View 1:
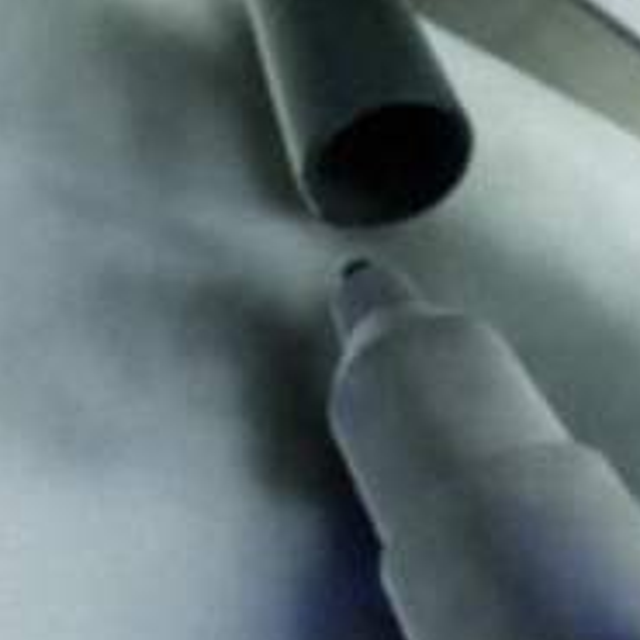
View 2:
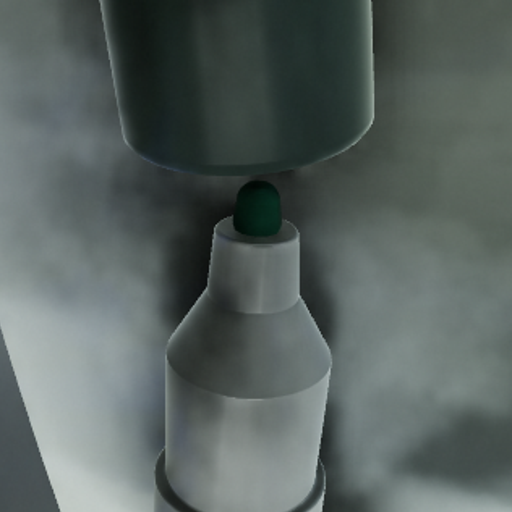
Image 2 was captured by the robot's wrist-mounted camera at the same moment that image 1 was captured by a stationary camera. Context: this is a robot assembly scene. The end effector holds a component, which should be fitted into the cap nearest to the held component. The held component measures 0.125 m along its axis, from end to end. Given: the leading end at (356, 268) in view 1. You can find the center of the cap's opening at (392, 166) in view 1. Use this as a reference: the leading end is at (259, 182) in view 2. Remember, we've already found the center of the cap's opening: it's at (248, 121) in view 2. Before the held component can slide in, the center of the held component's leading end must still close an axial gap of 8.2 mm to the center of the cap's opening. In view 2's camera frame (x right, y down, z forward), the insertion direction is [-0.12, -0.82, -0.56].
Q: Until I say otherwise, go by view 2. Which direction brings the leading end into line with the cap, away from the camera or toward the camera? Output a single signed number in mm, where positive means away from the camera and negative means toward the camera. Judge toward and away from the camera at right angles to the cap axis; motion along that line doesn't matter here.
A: -7
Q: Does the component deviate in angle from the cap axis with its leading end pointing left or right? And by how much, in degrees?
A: right, 7 deg
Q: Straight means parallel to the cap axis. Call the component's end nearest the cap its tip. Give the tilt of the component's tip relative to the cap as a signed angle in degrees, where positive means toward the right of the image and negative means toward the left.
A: +7°
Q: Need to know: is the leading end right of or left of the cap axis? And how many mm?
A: 0 mm
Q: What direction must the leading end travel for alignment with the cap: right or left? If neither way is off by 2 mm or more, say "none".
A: none
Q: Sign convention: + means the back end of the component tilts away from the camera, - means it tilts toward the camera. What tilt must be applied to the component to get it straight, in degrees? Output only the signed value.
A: +9
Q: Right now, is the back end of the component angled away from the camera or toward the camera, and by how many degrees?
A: Toward the camera, 9 degrees
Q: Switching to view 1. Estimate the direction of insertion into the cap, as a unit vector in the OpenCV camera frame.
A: [-0.36, -0.74, 0.57]
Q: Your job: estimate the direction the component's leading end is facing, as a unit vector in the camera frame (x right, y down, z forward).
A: [-0.44, -0.59, 0.68]
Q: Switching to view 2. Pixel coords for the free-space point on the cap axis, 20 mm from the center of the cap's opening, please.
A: (266, 347)
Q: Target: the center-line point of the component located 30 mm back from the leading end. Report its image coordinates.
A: (239, 469)
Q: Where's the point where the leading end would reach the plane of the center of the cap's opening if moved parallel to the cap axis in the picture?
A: (251, 87)
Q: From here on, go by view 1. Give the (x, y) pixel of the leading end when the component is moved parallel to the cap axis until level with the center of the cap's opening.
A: (334, 205)
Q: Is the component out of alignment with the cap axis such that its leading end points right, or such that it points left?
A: left
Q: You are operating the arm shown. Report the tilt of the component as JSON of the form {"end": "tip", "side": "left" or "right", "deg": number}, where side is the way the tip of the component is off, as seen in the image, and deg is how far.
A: {"end": "tip", "side": "left", "deg": 6}
